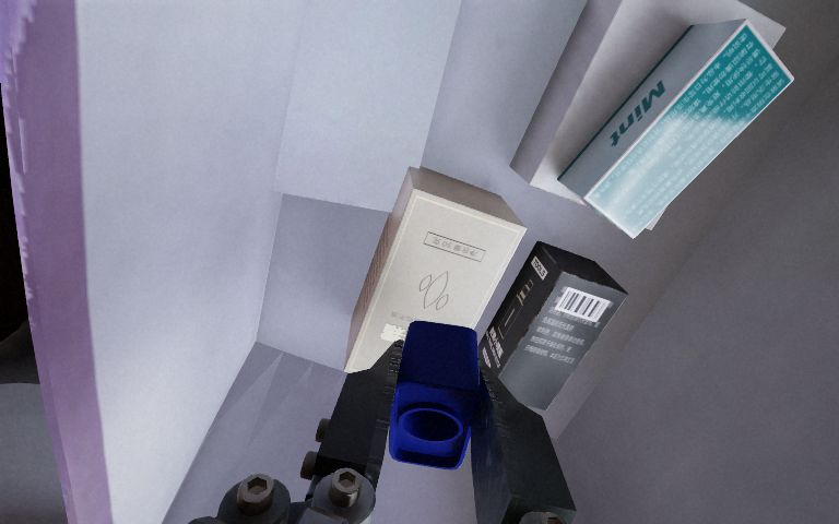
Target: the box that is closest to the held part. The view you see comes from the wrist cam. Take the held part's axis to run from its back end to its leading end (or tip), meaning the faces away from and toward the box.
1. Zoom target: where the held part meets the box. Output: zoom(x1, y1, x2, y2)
zoom(210, 110, 590, 490)
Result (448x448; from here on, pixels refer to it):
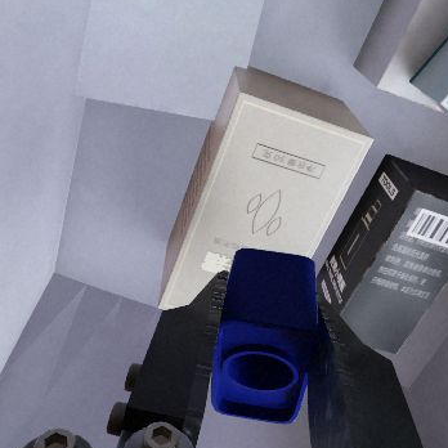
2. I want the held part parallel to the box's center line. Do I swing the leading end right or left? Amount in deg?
Left, 13 deg
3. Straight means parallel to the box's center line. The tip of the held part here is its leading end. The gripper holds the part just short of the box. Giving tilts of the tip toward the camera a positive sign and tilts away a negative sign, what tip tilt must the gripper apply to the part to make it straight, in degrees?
-10°
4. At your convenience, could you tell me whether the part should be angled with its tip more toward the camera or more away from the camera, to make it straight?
Away
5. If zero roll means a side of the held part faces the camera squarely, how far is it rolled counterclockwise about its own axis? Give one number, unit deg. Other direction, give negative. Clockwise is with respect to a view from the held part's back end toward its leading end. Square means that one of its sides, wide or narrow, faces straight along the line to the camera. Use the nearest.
-1
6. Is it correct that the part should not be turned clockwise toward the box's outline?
No
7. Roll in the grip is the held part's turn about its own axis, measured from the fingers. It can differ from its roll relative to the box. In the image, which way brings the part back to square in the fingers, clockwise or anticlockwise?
clockwise
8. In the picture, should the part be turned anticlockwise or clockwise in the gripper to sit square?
clockwise
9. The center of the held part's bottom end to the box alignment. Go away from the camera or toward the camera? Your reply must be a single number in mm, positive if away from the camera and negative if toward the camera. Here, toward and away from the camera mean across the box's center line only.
0
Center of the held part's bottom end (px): [268, 300]
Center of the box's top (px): [258, 230]
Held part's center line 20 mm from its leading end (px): [261, 361]
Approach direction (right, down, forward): [-0.07, -0.45, 0.89]
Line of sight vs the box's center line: 33 deg
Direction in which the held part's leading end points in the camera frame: [0.13, -0.62, 0.77]
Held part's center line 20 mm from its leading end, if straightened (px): [276, 351]
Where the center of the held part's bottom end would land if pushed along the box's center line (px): [257, 231]
